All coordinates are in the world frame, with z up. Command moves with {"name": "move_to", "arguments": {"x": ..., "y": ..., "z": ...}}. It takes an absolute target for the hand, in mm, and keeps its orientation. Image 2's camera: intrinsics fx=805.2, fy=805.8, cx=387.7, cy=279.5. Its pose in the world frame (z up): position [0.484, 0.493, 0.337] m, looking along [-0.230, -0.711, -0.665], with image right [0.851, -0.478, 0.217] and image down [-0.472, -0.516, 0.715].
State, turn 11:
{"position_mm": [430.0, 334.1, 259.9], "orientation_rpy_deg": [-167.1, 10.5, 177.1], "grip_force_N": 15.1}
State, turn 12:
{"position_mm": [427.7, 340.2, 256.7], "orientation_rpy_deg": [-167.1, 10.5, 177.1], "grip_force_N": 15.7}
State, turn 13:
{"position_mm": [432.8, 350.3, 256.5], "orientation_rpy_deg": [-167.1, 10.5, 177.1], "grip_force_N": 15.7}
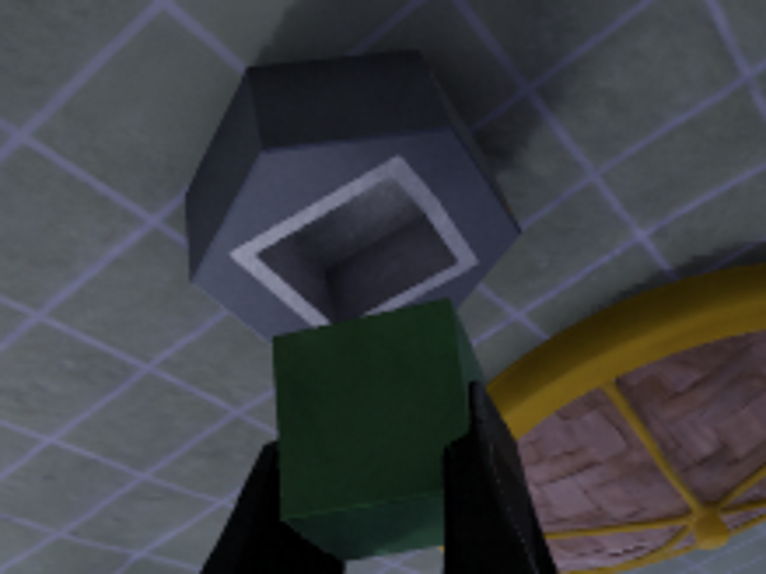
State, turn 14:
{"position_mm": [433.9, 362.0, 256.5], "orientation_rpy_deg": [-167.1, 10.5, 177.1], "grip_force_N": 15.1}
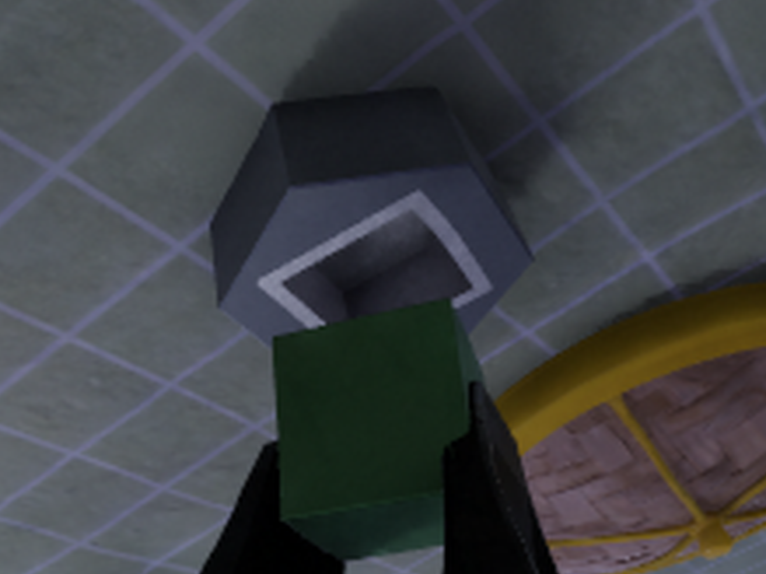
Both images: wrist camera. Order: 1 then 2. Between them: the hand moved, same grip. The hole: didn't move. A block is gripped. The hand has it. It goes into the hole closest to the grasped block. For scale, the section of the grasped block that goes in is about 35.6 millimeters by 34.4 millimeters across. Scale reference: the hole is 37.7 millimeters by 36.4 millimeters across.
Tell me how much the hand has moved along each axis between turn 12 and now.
[6.2, 21.8, -0.2]
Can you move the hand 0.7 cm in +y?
{"name": "move_to", "arguments": {"x": 433.9, "y": 369.0, "z": 256.5}}
